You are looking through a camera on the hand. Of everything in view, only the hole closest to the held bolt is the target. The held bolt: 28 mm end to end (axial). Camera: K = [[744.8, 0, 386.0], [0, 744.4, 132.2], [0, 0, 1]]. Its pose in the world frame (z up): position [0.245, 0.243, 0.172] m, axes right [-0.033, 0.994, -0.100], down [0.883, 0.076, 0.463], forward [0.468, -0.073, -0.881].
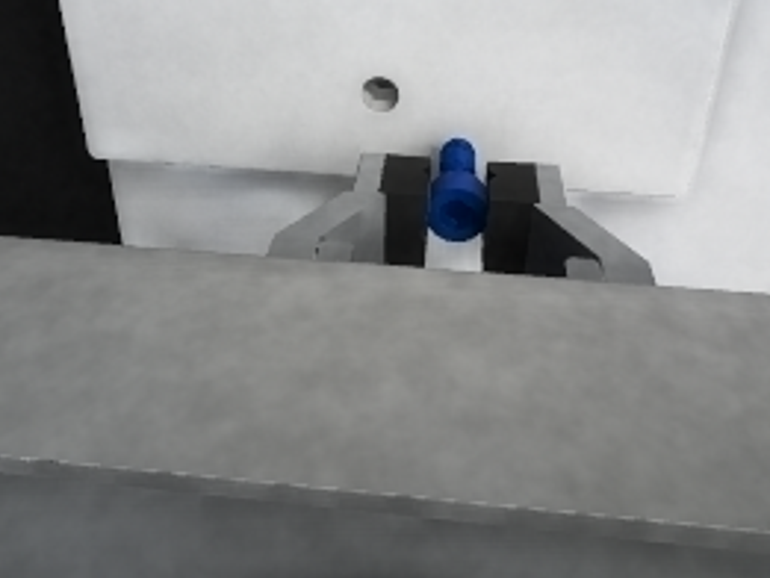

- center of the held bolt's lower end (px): [458, 153]
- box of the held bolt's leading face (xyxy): [440, 138, 475, 169]
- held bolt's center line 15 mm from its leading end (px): [457, 184]
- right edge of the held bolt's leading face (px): [475, 156]
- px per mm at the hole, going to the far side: 3.8
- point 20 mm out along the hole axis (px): [369, 135]
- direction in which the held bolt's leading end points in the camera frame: [0.10, -0.41, 0.91]
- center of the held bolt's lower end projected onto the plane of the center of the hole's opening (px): [458, 141]
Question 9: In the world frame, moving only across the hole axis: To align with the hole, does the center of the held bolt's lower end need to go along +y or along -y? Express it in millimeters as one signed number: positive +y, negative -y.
-19.4
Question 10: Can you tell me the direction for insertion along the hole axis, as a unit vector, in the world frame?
[0.00, 0.00, -1.00]
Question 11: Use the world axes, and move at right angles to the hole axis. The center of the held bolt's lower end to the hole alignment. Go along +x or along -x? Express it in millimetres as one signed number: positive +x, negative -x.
-10.7
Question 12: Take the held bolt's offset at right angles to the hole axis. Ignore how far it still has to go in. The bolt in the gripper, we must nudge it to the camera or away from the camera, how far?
To the camera, 9.3 mm.
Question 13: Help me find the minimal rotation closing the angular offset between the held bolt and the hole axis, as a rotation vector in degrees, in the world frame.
[0, 3, 0]
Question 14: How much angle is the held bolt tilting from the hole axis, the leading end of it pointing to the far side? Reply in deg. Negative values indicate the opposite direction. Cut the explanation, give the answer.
3.1
